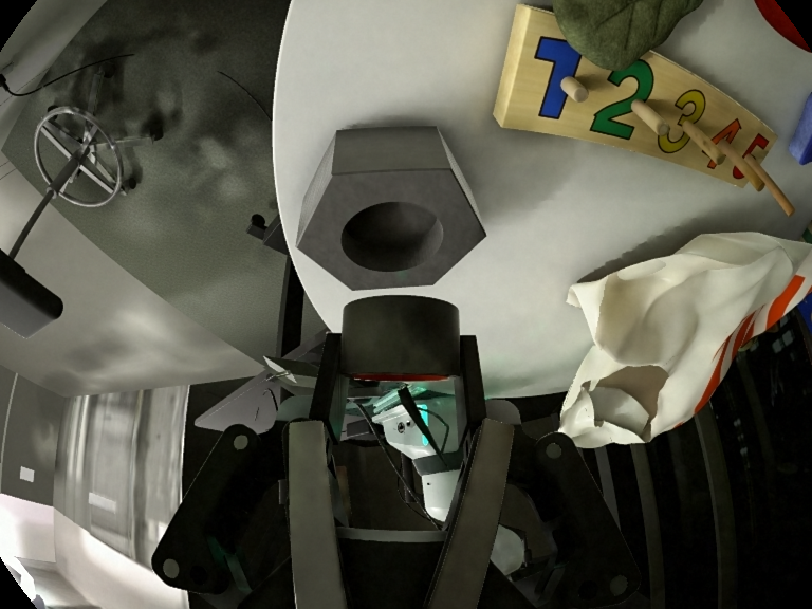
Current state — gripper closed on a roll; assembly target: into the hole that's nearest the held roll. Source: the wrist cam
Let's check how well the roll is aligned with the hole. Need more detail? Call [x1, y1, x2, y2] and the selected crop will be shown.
[240, 130, 570, 460]
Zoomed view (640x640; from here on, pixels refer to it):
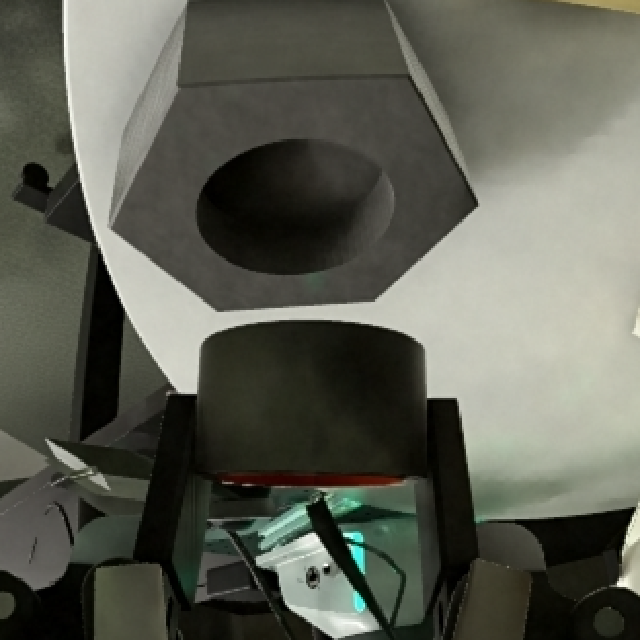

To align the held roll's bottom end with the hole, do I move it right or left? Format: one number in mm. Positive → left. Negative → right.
1

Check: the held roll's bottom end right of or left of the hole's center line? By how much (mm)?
Right, 1 mm

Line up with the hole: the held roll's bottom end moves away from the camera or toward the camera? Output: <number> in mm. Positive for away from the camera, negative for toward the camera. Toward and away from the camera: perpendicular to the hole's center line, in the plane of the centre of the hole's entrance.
-3

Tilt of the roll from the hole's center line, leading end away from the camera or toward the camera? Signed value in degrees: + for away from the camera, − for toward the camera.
-15

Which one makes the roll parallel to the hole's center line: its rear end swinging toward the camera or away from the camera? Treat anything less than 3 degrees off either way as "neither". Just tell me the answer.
Toward
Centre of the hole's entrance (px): (295, 214)
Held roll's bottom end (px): (312, 353)
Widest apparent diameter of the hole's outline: 199 px
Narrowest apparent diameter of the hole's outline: 135 px
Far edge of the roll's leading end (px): (317, 378)
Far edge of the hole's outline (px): (301, 274)
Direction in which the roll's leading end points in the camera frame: [0.01, -0.96, 0.29]
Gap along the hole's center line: 36 mm
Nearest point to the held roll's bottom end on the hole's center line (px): (308, 347)
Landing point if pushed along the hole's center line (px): (298, 221)
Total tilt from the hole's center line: 16 degrees
